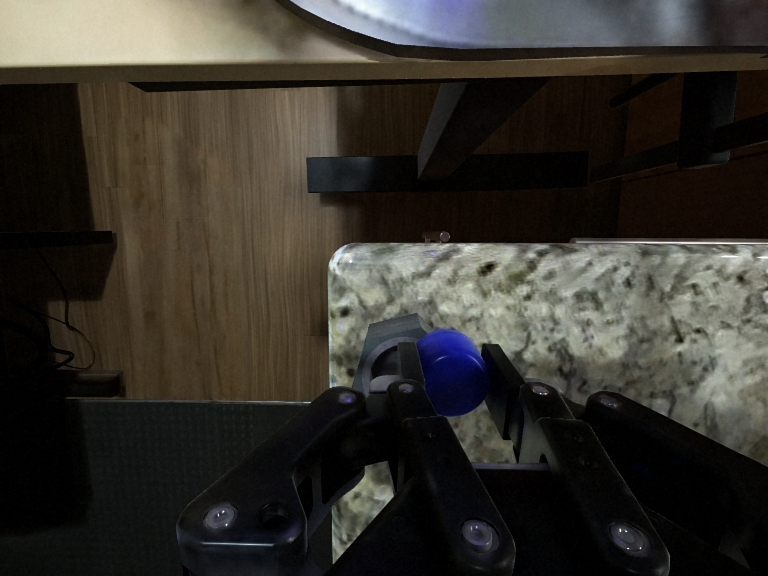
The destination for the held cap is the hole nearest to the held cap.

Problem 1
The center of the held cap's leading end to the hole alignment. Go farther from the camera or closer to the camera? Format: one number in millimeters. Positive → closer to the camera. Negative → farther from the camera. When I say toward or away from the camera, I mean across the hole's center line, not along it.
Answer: -5

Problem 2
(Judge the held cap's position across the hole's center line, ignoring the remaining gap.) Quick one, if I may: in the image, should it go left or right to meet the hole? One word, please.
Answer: left

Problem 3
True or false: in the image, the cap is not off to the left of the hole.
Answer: True

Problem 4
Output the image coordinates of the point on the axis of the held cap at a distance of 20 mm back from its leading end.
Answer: [452, 383]

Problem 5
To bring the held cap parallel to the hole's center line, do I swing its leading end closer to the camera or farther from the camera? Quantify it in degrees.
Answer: Farther, 7.0°

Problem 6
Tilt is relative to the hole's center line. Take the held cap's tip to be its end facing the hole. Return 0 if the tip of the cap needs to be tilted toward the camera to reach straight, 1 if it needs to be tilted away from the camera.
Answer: 1

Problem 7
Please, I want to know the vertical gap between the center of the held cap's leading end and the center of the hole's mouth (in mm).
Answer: 4 mm

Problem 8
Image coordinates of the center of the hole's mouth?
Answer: [404, 378]

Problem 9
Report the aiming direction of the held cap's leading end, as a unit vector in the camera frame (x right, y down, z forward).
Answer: [-0.02, -0.26, 0.97]

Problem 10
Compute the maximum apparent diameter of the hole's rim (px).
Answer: 71 px

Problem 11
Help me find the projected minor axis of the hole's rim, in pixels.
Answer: 67 px

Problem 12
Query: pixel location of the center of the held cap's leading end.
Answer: [444, 361]

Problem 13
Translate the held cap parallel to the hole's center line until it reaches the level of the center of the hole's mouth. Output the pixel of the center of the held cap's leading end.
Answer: [443, 358]

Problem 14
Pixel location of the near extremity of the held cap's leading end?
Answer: [437, 329]

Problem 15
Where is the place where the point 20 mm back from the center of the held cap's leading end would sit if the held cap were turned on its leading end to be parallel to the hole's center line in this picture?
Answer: [450, 378]

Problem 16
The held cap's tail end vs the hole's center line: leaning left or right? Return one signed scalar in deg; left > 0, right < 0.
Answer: -0.4

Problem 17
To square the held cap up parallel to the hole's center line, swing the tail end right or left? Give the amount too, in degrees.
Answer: Left, 0.4°

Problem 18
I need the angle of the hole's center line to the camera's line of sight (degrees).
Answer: 21.5°

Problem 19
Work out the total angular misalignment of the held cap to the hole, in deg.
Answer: 7.1°
